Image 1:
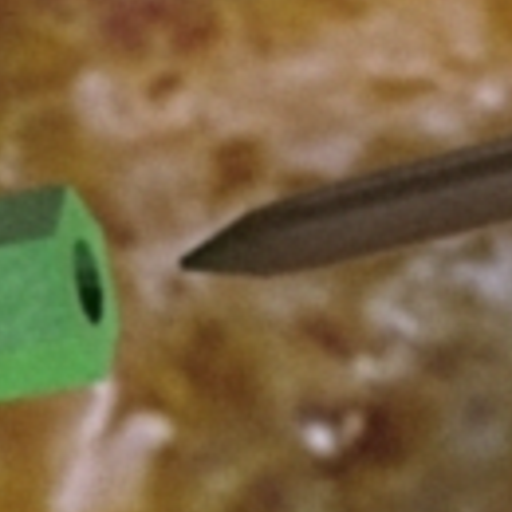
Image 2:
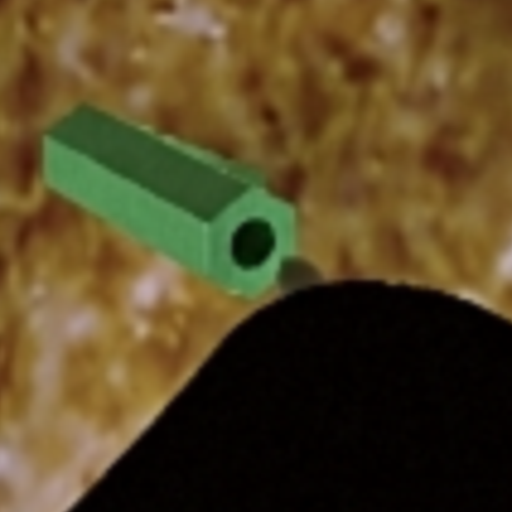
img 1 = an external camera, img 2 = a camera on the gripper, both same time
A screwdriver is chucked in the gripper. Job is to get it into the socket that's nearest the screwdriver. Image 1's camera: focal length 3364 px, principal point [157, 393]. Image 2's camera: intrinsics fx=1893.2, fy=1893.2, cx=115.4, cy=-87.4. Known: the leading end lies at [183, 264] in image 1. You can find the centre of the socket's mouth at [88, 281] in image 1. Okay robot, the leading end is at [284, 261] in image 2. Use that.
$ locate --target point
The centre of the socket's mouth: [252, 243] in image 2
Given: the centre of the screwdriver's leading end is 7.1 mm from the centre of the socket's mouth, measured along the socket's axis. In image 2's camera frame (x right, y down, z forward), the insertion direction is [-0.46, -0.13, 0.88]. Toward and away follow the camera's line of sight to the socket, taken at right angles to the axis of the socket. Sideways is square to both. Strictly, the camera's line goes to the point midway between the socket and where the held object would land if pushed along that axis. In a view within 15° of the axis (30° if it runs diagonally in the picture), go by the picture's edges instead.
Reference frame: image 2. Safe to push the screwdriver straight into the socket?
Not yet. Swing the screwdriver's back end 9° up in the image and 20° away from the camera, pivoting on its leading end. Then slide it straight in.
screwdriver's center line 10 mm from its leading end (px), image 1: [296, 234]
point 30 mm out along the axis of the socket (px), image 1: [496, 203]
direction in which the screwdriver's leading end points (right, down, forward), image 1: [-0.79, 0.18, 0.59]
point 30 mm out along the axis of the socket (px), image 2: [399, 323]
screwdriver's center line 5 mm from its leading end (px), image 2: [293, 273]
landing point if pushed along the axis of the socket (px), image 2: [252, 244]
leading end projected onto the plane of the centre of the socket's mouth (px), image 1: [88, 282]
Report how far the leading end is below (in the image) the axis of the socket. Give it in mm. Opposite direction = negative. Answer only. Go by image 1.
0.1
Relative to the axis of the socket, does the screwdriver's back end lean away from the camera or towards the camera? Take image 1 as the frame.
towards
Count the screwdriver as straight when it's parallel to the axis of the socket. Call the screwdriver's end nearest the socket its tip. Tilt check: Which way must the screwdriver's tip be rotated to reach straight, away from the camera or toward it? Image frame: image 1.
The tip must be rotated 21° toward the camera.
